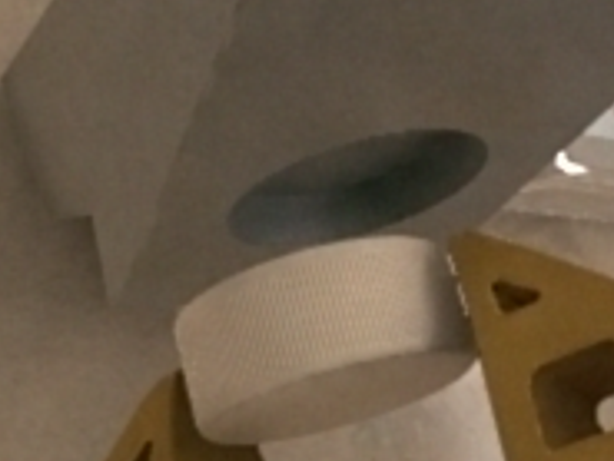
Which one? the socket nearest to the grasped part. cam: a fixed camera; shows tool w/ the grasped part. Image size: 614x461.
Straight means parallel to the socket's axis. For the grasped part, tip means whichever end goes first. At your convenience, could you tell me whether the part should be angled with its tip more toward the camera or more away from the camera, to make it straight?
Toward

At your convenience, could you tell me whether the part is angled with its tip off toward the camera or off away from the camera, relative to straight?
Away

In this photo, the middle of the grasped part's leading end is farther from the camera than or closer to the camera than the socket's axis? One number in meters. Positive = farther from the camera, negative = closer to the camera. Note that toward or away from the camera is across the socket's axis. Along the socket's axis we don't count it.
-0.0019

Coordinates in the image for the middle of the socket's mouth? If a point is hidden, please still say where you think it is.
(357, 193)

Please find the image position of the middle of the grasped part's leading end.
(312, 297)

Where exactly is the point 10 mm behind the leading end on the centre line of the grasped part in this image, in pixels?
(333, 372)

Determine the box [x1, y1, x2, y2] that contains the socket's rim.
[225, 128, 488, 247]

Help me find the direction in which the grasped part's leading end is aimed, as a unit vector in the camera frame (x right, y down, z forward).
[-0.24, -0.85, 0.47]

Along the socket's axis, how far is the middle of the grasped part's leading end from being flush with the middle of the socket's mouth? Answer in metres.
0.0123 m

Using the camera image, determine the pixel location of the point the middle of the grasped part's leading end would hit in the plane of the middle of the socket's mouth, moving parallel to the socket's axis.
(287, 209)
